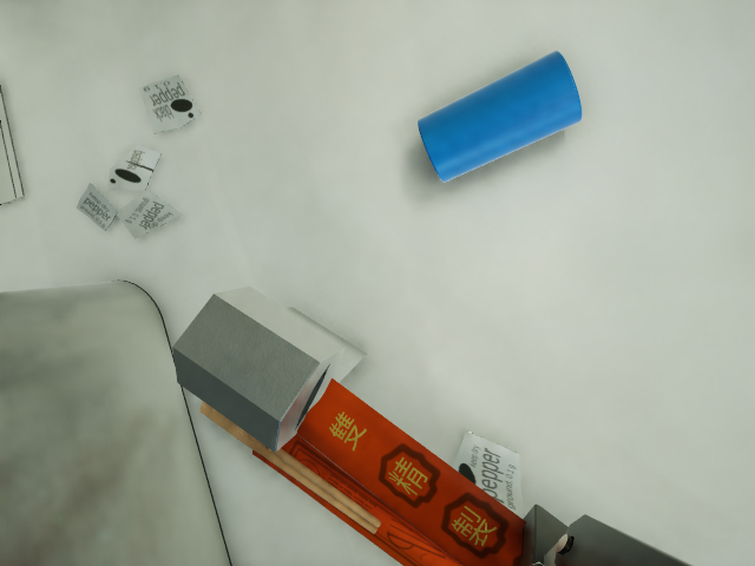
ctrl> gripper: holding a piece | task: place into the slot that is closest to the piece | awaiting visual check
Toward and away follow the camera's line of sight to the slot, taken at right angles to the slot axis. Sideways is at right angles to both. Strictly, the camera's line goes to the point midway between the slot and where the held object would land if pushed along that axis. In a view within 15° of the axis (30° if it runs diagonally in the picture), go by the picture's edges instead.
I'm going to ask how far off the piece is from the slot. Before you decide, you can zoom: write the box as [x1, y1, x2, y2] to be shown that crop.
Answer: [240, 196, 610, 566]
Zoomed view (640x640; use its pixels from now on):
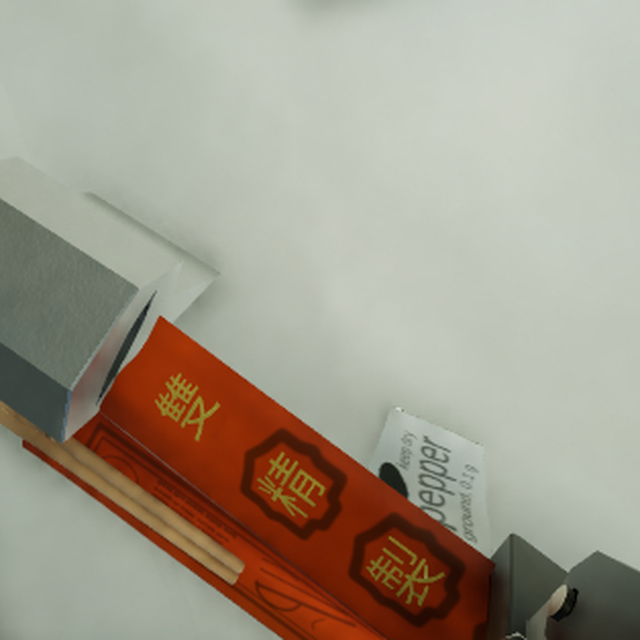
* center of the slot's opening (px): (125, 349)
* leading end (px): (126, 362)
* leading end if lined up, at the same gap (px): (135, 356)
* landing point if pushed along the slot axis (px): (115, 355)
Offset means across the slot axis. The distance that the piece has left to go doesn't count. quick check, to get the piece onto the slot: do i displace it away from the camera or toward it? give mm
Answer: away from the camera, 5.2 mm
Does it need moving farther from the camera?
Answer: Yes.
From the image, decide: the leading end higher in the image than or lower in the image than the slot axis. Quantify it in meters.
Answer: 0.0022 m lower
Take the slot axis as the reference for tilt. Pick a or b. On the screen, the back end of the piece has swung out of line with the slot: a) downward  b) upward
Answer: a
